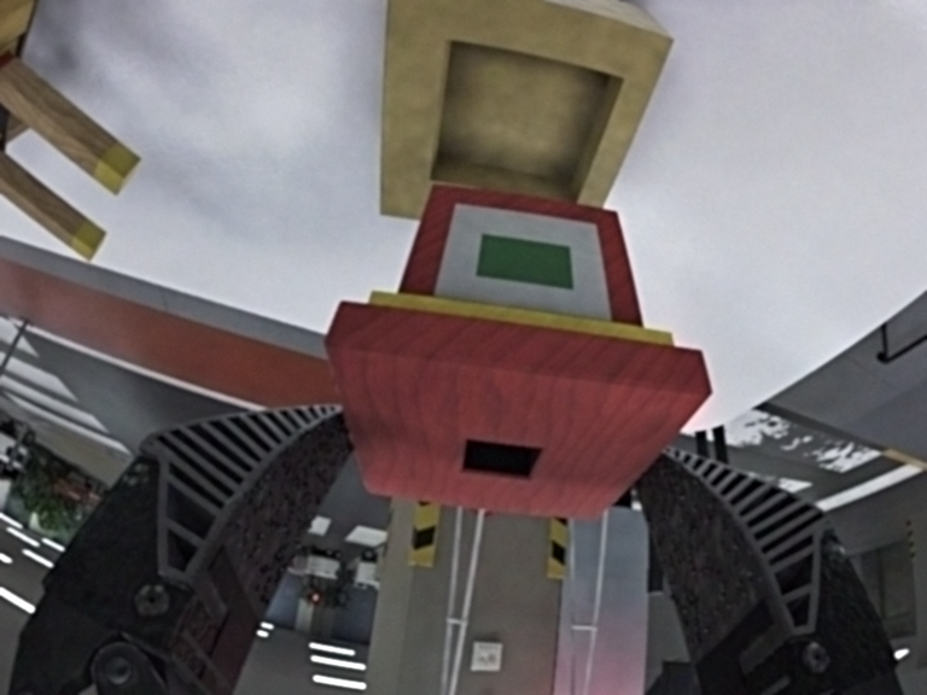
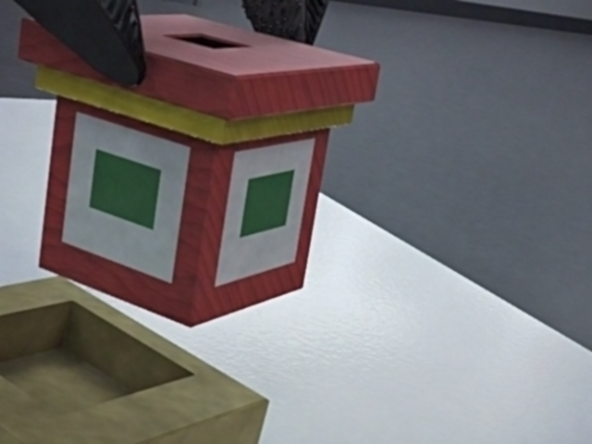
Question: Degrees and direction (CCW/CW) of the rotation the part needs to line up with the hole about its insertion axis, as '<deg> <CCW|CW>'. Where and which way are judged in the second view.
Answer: 4 CW
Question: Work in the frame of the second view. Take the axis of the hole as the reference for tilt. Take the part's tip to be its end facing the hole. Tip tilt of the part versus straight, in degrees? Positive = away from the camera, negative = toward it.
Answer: -3°
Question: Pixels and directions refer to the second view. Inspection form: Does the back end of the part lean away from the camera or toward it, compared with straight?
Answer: The back end leans 3° away from the camera.
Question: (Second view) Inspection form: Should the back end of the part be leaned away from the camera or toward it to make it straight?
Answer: The back end should be leaned 3° toward the camera.
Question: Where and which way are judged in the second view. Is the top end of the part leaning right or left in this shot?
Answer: Left.
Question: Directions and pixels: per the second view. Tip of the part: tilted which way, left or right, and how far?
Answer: 5° to the right
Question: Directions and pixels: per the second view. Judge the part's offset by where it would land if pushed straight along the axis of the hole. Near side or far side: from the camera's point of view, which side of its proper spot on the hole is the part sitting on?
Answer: Near side
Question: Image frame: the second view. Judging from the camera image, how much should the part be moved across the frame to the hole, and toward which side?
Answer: 26 mm toward the left
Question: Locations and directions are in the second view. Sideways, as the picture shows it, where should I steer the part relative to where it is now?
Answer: Further left
